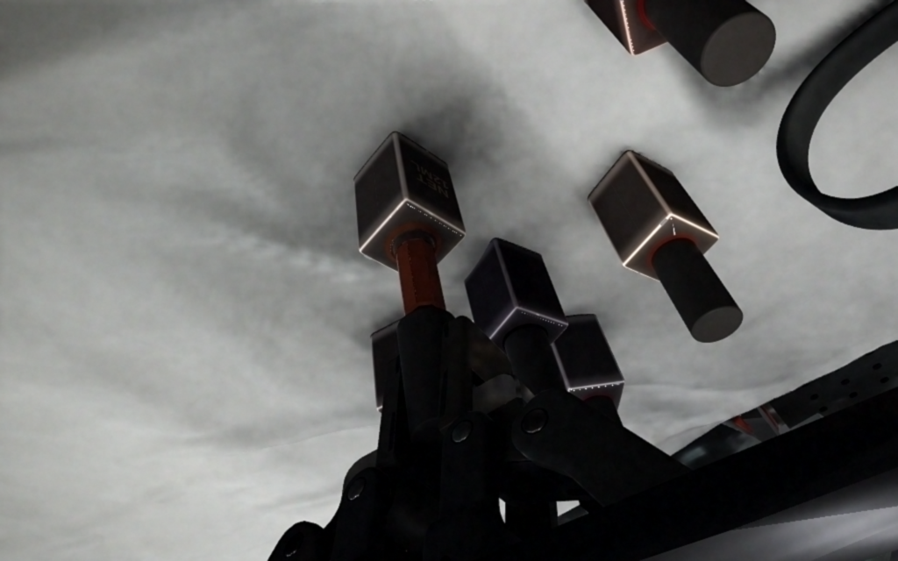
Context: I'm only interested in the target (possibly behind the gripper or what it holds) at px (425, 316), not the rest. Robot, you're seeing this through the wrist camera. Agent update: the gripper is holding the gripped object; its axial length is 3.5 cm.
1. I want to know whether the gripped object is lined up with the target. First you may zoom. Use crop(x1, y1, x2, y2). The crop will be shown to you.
crop(350, 260, 510, 420)
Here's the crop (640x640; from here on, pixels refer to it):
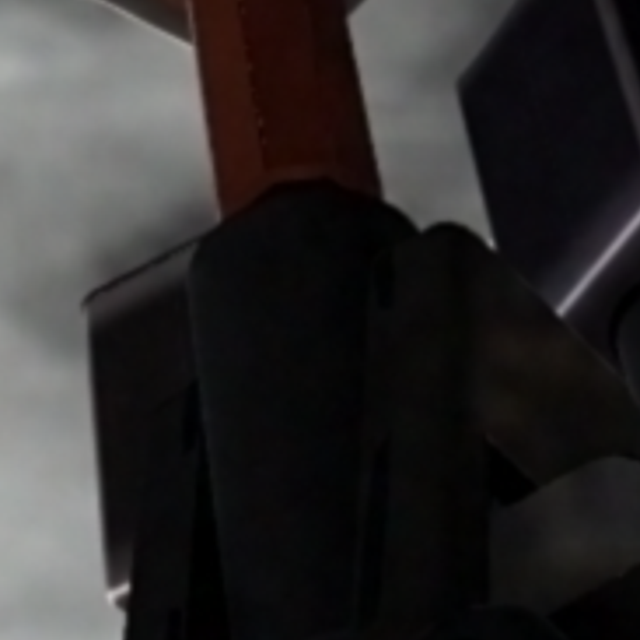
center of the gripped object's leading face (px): (306, 267)
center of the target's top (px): (301, 224)
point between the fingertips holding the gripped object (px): (399, 412)
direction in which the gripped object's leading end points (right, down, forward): [-0.15, -0.70, 0.70]
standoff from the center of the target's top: 7.1 mm
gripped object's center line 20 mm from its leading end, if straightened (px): (345, 493)
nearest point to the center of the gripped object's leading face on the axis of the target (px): (313, 295)
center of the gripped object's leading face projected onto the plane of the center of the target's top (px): (294, 196)

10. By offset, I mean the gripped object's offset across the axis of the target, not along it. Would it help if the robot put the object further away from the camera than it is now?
Yes

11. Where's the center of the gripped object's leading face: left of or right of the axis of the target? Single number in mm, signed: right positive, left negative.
-0.2

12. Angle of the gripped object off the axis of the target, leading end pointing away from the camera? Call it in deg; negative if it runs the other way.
-3
